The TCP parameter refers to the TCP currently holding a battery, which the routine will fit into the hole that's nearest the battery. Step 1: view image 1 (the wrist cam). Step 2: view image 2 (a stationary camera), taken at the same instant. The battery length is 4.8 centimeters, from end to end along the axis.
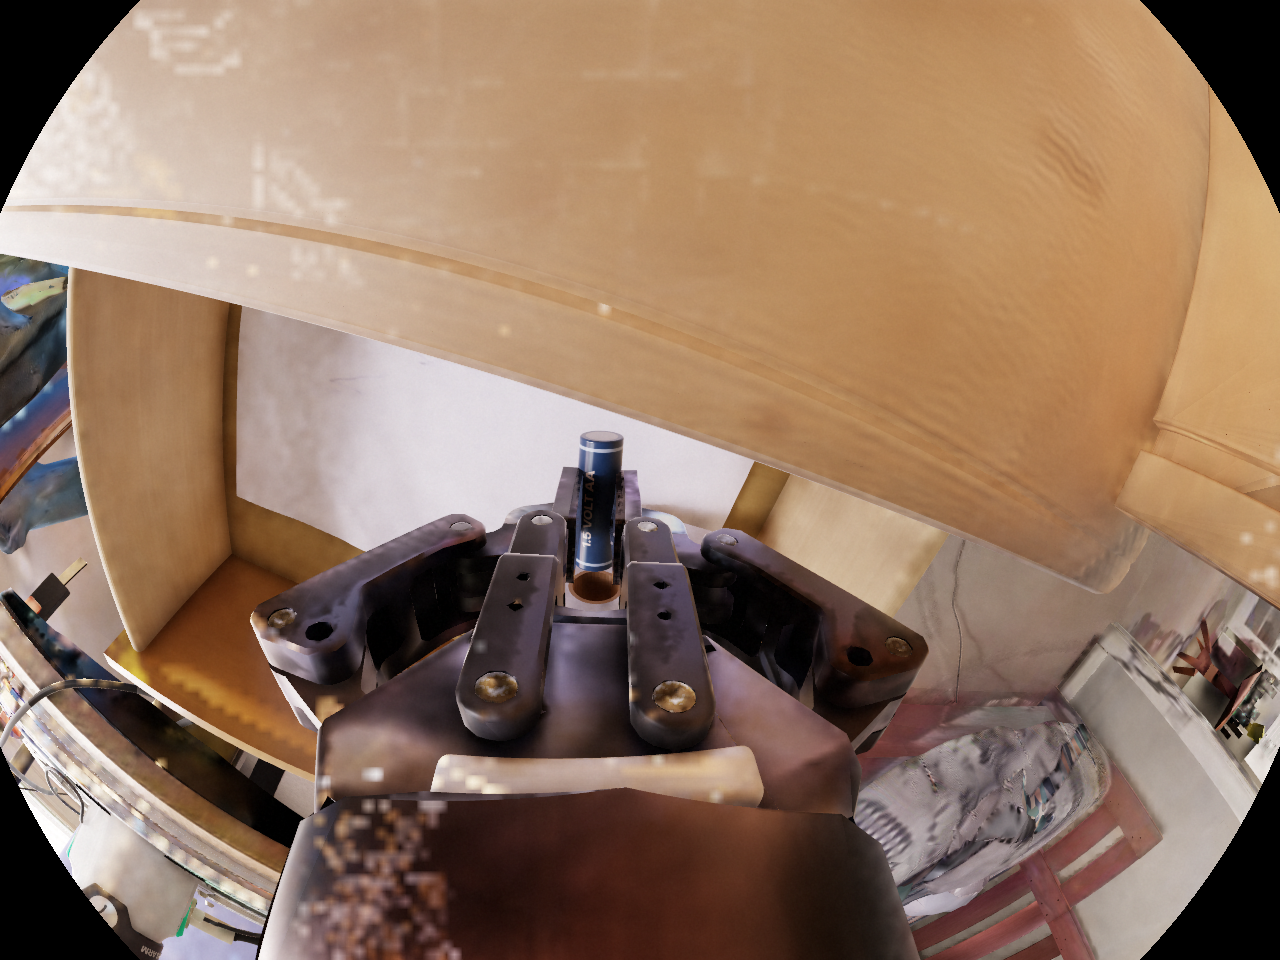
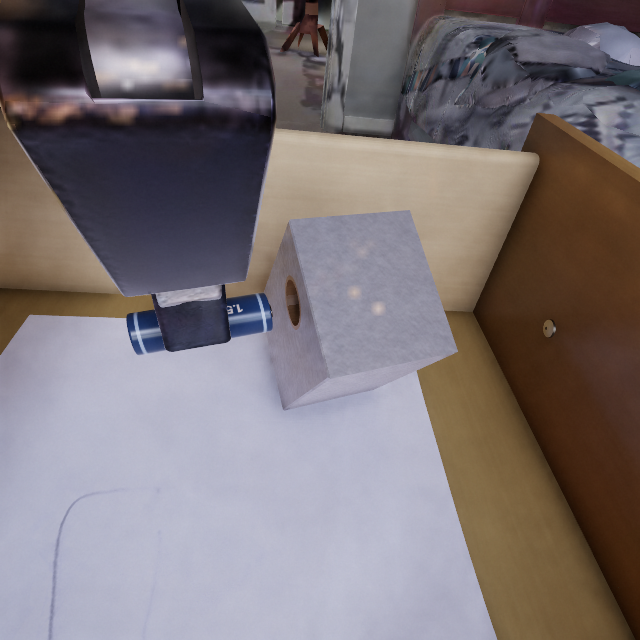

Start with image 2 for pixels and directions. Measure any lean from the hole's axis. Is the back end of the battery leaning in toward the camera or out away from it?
away
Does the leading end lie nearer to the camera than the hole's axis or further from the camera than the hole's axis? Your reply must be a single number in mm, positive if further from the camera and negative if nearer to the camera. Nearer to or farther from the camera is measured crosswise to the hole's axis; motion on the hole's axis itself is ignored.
0.6
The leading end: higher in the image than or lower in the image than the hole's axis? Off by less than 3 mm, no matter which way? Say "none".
none
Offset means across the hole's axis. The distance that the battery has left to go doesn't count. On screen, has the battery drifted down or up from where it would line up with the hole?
Down
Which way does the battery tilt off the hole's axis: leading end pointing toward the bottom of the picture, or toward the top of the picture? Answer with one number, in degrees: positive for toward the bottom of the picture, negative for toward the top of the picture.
-2
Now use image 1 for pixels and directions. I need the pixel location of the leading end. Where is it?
(593, 564)
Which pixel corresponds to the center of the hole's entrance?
(595, 585)
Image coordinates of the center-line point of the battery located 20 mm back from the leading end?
(596, 514)
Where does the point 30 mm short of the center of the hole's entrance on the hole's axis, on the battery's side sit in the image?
(597, 514)
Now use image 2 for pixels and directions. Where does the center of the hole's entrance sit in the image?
(292, 303)
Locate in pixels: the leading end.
(271, 311)
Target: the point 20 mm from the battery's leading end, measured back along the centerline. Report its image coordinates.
(216, 321)
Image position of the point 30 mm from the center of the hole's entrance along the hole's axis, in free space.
(210, 315)
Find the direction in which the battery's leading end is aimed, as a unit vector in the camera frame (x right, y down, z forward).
[0.95, -0.18, 0.25]
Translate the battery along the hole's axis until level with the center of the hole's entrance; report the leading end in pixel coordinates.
(292, 308)
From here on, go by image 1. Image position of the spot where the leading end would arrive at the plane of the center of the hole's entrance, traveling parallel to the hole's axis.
(593, 582)
